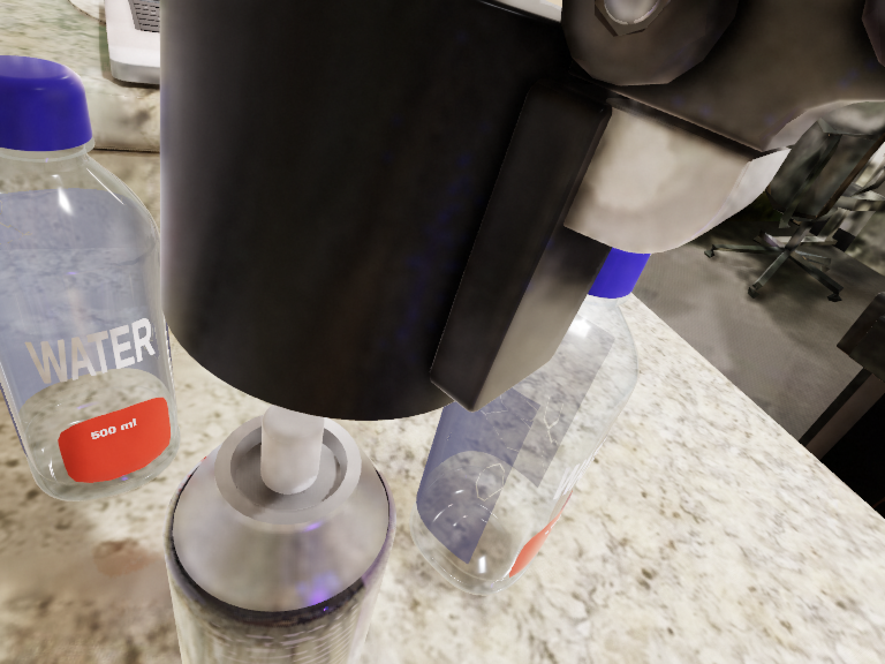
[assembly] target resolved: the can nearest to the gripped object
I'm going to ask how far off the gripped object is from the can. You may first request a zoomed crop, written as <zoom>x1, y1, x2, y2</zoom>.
<zoom>110, 60, 620, 570</zoom>
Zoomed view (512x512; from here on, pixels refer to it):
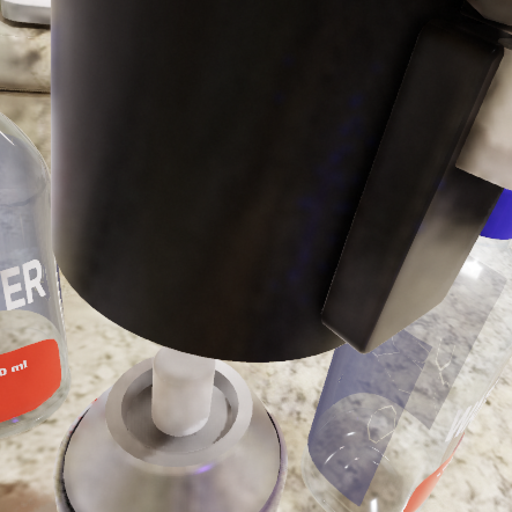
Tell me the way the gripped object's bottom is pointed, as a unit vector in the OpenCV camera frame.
[-0.29, 0.77, 0.57]
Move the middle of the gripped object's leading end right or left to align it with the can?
Left
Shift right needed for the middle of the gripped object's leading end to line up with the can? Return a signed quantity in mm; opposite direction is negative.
-6.1
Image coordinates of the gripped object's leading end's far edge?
(236, 168)
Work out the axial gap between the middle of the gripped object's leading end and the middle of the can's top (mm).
31.1 mm
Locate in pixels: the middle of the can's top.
(185, 357)
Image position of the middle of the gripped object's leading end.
(232, 243)
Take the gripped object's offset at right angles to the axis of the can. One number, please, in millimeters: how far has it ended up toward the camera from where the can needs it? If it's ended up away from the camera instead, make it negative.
+3.8 mm
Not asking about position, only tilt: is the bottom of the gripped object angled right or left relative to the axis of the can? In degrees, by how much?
Left, 4.4 deg
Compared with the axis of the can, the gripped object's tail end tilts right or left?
Right
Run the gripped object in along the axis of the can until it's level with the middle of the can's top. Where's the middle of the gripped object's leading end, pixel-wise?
(215, 374)
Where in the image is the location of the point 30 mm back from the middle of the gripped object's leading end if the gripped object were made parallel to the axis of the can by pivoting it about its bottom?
(256, 51)
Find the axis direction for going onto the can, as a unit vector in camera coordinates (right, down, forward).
[-0.21, 0.78, 0.59]
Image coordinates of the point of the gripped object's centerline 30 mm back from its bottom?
(274, 55)
